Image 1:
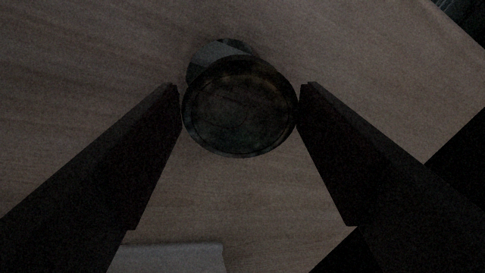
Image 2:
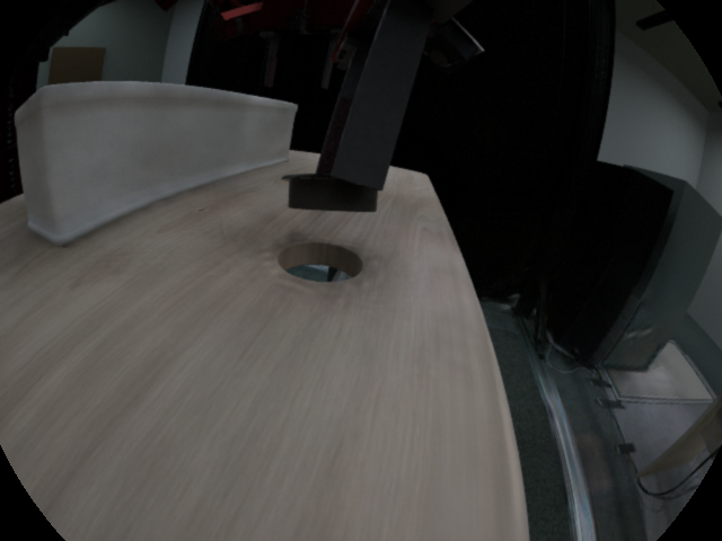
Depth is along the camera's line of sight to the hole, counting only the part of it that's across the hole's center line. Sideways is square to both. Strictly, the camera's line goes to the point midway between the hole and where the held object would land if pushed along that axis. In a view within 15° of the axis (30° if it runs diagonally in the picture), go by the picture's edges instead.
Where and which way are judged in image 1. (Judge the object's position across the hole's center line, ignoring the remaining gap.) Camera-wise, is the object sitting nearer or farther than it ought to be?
nearer

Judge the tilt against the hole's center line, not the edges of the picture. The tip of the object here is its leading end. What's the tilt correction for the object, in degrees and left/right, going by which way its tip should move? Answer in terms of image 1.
14° left

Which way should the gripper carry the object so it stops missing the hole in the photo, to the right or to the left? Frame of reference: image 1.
It should carry it to the left.

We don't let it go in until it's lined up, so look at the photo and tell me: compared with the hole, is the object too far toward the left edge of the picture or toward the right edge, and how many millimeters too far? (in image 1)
Toward the right edge, 1.6 mm
